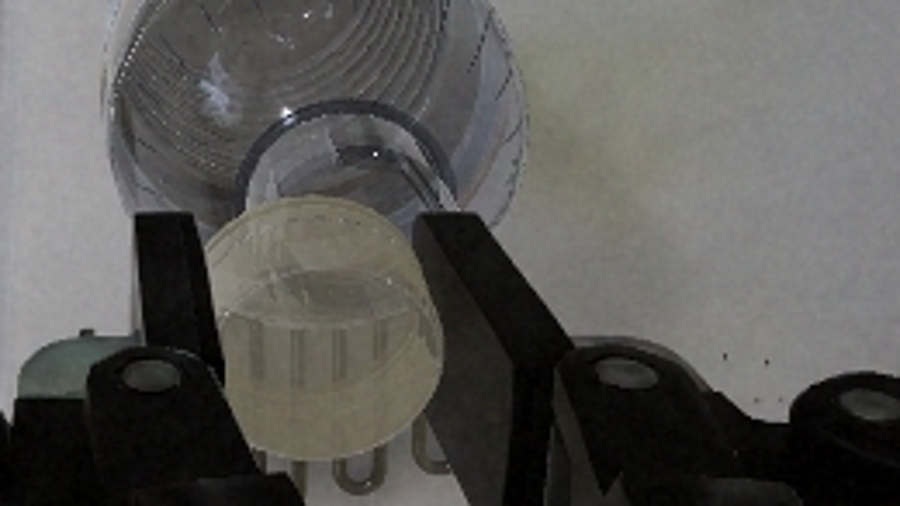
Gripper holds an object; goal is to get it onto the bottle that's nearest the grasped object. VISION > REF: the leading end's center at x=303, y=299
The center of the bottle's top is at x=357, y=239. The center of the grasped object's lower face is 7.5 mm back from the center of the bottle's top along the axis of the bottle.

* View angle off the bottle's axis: 24 degrees
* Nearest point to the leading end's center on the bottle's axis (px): x=366, y=265
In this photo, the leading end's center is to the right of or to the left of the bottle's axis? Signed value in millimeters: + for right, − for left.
-8
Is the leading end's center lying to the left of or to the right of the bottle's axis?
Left
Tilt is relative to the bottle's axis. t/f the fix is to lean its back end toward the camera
true
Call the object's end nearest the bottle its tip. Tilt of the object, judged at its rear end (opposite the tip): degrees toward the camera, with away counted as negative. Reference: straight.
-9°
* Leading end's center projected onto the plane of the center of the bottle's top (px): x=296, y=272
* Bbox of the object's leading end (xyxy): [185, 195, 422, 395]
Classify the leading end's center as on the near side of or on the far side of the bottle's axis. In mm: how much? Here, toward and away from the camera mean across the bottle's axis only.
Far side, 2 mm
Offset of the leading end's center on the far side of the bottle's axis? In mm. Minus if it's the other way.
2
